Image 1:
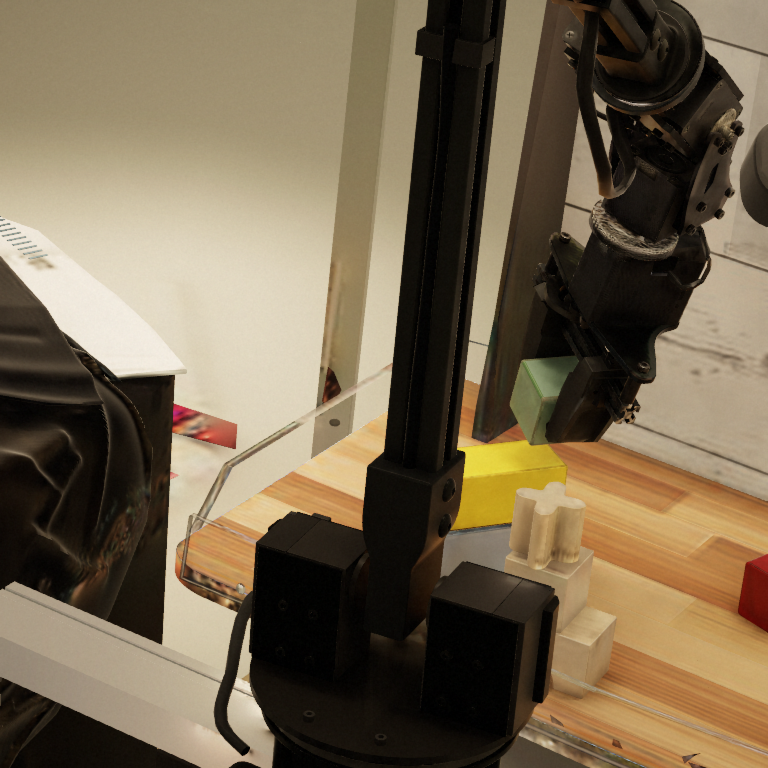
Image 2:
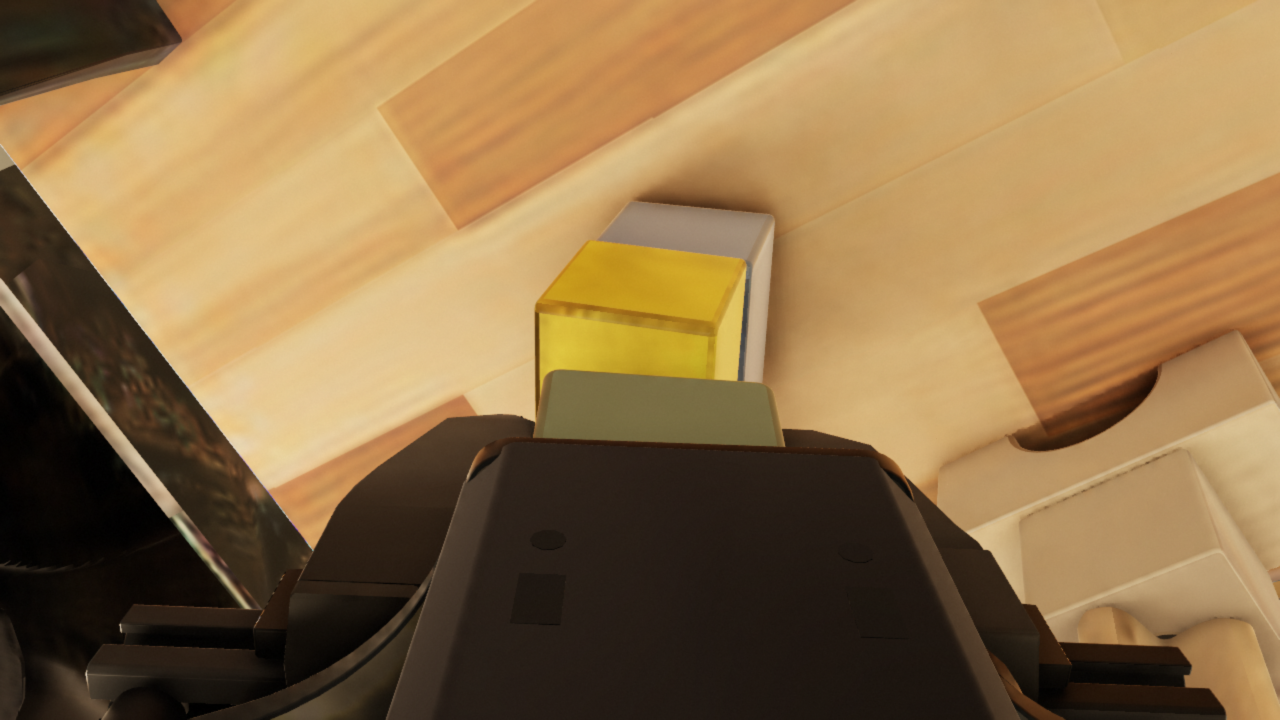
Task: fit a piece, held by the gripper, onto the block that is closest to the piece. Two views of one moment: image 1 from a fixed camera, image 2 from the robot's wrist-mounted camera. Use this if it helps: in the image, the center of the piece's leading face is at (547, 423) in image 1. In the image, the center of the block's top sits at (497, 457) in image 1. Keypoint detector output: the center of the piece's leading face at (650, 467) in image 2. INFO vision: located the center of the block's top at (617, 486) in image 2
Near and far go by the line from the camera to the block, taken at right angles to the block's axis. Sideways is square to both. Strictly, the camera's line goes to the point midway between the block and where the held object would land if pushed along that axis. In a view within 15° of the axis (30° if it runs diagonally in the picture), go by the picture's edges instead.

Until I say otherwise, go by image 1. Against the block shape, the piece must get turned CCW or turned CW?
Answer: CCW

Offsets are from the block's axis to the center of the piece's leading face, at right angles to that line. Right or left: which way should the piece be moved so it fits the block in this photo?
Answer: left

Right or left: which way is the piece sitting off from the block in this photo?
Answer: right

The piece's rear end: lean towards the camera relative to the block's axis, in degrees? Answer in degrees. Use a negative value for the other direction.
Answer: 13

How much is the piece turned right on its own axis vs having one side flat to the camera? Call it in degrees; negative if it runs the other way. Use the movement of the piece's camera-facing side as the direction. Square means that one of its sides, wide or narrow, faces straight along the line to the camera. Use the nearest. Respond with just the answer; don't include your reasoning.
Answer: 31

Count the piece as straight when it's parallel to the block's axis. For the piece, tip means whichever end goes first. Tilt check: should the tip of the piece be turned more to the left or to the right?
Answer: right

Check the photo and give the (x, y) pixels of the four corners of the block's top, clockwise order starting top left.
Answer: (426, 450), (543, 436), (569, 465), (450, 480)

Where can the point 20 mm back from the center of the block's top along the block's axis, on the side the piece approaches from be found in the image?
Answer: (502, 420)

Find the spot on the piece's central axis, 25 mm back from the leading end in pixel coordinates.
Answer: (559, 383)

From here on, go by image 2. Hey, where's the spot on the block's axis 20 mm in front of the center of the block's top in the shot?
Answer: (580, 559)

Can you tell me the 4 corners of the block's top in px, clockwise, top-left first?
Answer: (530, 301), (717, 327), (695, 649), (534, 617)

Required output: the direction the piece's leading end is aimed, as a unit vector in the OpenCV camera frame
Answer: [0.01, -0.46, 0.89]

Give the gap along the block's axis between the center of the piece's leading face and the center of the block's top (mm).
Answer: 21.2 mm

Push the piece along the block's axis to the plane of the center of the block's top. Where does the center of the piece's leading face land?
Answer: (685, 395)

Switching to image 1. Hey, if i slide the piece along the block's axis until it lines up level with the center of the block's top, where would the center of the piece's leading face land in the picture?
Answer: (542, 464)

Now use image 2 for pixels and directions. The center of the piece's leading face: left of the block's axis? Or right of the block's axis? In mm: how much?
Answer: Right, 3.2 mm

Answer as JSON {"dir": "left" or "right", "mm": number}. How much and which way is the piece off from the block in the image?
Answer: {"dir": "right", "mm": 3.2}

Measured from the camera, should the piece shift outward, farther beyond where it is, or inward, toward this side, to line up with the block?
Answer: Outward
